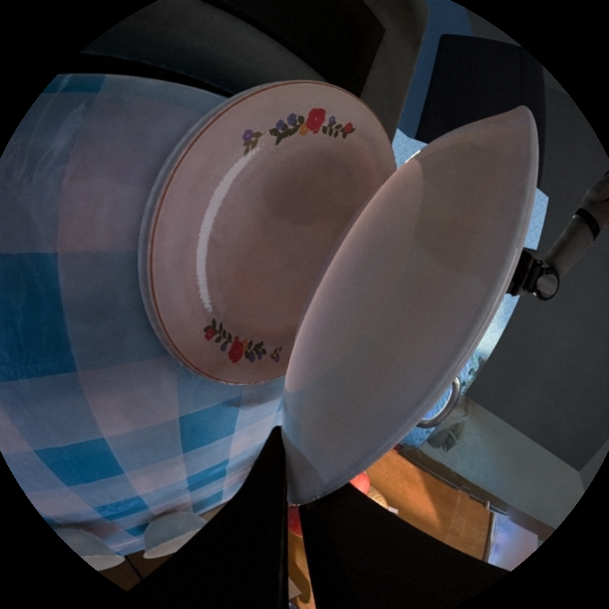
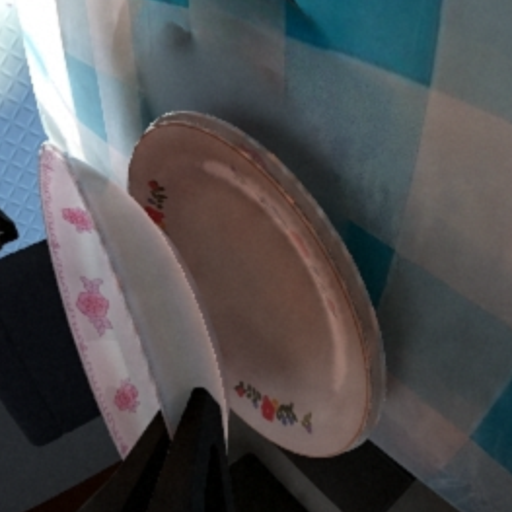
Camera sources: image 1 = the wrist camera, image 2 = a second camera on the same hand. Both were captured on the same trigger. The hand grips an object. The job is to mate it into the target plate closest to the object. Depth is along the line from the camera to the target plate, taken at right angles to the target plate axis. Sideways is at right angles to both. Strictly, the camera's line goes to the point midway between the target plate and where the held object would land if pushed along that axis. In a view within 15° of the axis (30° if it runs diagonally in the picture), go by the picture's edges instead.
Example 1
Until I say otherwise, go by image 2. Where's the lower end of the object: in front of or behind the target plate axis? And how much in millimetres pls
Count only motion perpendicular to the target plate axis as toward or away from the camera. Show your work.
Image 2: leading end at [171, 329], target plate at [224, 301]
Image 1: leading end at [365, 279], target plate at [320, 258]
Let g be the gap along the axis, d the offset away from image 2's camera, and s the offset downward in image 2
s ≈ -1.0 mm
In image 2 it looks 26.3 mm out along the axis: 0.91 g + 0.41 d = 26.3
In image 1 it looks -0.8 mm across the axis (down is positive): -0.9 d - 0.43 s = -0.8
Solving: g = 28.3 mm, d = 1.4 mm
Final answer: behind, 1.4 mm

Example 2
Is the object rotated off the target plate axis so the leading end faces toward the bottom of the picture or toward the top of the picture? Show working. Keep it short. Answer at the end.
Leading end at [171, 329]
30 mm back along its center line: [106, 351]
If it were straight, that would be at [111, 362]
The difference has a component of 11.8 px toward the top of the picture
At about 2.37 px/mm, that's 11.8 / 2.37 = 5.0 mm
Its back end leans asin(5.0 / 30) = 10° that way, so its leading end points toward the bottom of the picture
Final answer: down

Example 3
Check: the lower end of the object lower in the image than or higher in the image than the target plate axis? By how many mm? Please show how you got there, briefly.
Leading end at [171, 329], target plate at [224, 301]
Gap along the axis ≈ 28.1 mm
Pushed straight in, it lands at [222, 299]
Its miss has a component of 2.2 px toward the top of the picture
Scale that way ≈ 2.18 px/mm
Offset = 2.2 / 2.18 = 1.0 mm
Final answer: higher, 1.0 mm

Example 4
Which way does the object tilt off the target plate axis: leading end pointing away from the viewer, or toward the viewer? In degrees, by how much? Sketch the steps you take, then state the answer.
If it were straight, the object would be seen about 73° from end-on
It's seen about 74° from end-on
Its back end leans 74 - 73 = 1° away from the viewer, so its leading end points toward the viewer
Final answer: toward, 1°

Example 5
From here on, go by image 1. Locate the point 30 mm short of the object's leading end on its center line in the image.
[419, 312]

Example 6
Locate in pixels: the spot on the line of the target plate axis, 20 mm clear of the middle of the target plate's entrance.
[350, 273]

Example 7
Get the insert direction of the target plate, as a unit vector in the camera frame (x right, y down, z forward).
[-0.70, -0.46, 0.55]

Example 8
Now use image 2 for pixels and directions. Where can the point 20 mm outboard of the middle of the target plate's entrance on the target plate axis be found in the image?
[188, 321]

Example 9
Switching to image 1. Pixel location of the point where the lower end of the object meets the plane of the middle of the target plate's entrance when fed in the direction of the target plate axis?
[322, 258]

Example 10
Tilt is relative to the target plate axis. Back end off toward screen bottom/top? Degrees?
Toward screen bottom, 4°

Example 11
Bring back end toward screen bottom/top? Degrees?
Toward screen top, 4°

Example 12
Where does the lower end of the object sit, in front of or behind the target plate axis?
behind
